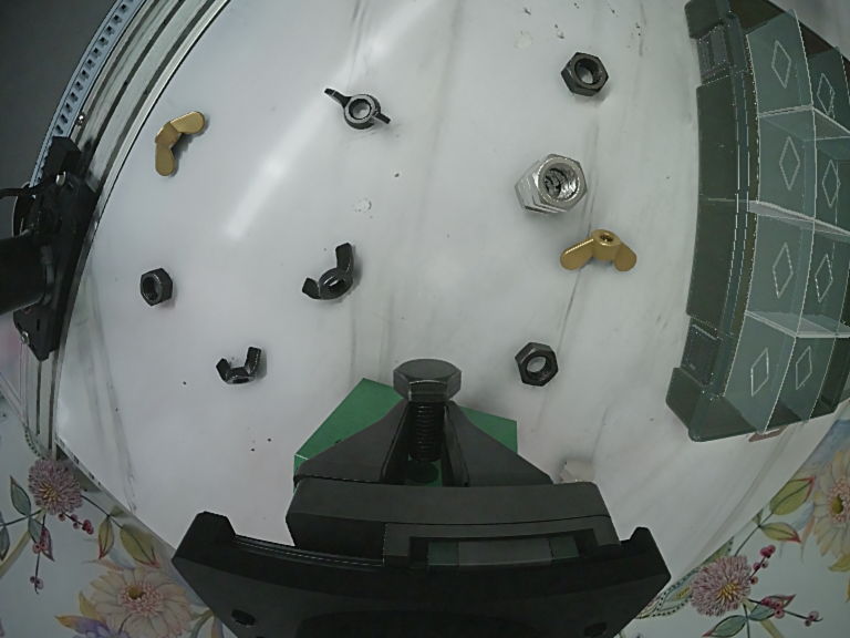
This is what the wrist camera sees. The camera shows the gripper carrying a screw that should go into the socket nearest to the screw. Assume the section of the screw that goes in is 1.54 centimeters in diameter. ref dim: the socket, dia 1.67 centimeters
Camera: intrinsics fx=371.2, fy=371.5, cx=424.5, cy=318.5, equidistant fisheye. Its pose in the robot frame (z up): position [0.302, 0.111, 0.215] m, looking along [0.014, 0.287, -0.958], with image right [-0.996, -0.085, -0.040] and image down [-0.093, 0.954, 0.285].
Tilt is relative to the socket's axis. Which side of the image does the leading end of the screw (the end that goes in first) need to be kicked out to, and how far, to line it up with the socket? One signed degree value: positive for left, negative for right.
12°
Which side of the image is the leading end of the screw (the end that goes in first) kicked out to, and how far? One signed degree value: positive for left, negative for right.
-12°
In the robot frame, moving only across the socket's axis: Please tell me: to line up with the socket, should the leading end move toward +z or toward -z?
-z
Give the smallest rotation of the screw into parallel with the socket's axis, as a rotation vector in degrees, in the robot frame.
[-3, 0, -11]
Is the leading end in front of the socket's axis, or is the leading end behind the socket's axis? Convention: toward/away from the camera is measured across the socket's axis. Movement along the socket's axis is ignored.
In front
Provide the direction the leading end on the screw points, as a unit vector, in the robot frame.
[-0.07, 1.00, 0.06]
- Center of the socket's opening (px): (420, 471)
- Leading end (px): (426, 454)
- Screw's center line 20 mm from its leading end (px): (427, 413)
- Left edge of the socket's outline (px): (402, 466)
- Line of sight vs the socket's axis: 50 degrees
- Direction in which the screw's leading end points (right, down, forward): [-0.01, 0.97, 0.23]
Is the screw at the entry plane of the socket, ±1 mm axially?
No
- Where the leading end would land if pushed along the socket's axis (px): (421, 474)
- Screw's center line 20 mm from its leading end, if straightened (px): (437, 416)
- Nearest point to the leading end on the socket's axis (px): (426, 451)
